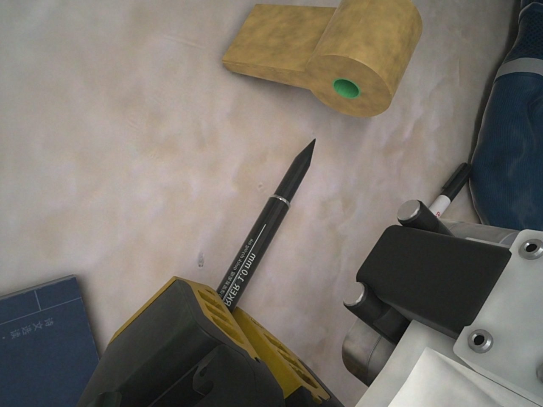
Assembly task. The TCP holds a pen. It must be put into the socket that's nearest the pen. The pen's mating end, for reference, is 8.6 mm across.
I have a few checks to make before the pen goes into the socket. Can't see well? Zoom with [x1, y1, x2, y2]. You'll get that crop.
[240, 40, 420, 220]
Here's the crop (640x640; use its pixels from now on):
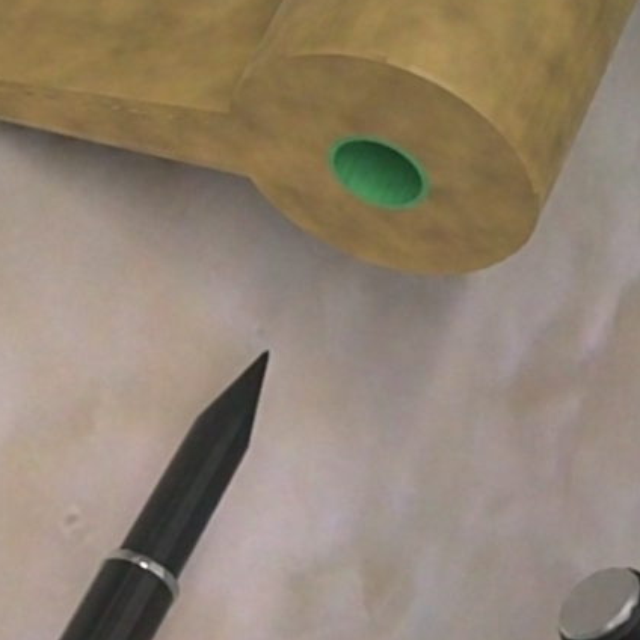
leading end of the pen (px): [268, 350]
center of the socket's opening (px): [377, 173]
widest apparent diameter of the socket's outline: 95 px
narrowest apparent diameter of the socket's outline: 56 px
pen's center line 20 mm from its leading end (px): [208, 457]
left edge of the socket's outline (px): [334, 152]
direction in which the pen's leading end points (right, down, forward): [0.45, -0.79, 0.42]
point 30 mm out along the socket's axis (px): [292, 346]
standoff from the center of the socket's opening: 28.1 mm
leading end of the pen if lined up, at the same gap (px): [297, 335]
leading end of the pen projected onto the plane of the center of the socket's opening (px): [346, 193]

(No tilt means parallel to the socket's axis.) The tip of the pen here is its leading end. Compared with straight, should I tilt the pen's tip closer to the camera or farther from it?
Closer to the camera.

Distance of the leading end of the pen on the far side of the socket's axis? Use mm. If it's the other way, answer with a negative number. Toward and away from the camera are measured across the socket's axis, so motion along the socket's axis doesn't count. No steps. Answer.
7.7

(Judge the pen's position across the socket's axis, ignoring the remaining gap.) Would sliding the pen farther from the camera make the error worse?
Yes
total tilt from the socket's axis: 9°
